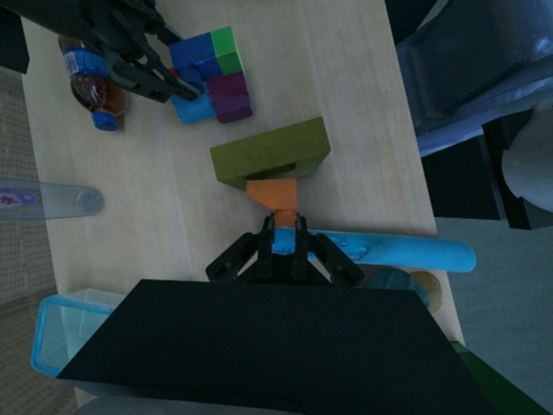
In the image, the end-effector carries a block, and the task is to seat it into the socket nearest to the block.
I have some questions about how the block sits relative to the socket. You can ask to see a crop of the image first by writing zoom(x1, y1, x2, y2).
zoom(220, 130, 330, 240)
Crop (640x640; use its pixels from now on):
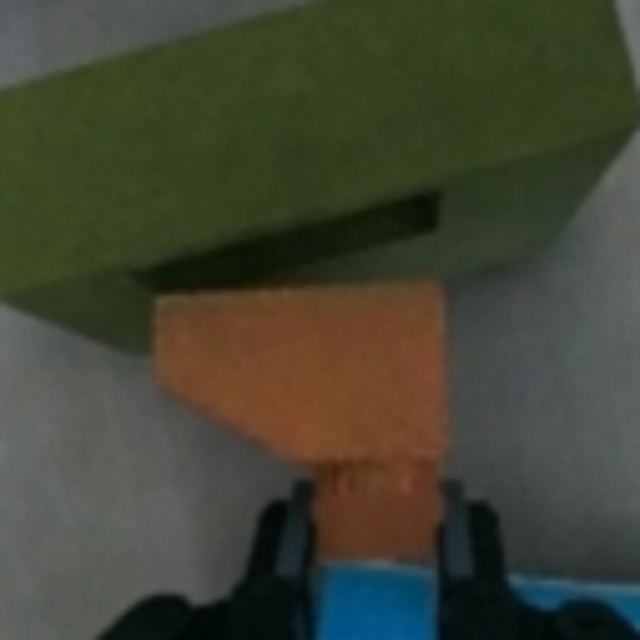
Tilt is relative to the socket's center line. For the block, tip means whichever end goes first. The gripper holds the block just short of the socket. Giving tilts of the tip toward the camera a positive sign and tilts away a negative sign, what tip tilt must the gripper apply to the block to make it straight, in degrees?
+8°
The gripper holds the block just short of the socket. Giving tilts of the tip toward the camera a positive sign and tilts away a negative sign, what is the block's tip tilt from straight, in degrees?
-8°
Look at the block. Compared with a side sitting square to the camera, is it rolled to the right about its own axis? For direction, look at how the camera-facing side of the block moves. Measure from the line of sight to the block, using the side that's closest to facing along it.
No
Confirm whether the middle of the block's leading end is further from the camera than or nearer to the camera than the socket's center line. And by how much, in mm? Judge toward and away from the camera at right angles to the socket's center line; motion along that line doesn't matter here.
Unclear from this view: somewhere between 3 mm further and 22 mm further. I'd look again from closer, or from another side.
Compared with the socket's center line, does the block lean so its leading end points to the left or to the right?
Right
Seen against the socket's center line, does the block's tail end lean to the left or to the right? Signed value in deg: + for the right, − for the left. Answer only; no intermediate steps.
-12
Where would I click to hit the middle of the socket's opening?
(291, 250)
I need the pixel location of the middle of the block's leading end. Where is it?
(303, 308)
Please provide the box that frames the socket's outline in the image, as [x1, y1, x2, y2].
[124, 187, 443, 302]
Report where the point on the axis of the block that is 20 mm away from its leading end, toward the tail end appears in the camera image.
(305, 394)
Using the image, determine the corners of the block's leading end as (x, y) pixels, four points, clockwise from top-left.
(152, 293), (441, 277), (436, 320), (186, 333)
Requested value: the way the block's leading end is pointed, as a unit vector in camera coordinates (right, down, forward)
[-0.03, -0.99, 0.15]
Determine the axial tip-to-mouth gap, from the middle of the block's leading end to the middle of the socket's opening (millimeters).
11
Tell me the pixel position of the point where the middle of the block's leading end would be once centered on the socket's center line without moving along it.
(304, 298)
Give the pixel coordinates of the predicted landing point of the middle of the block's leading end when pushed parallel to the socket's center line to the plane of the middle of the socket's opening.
(291, 262)
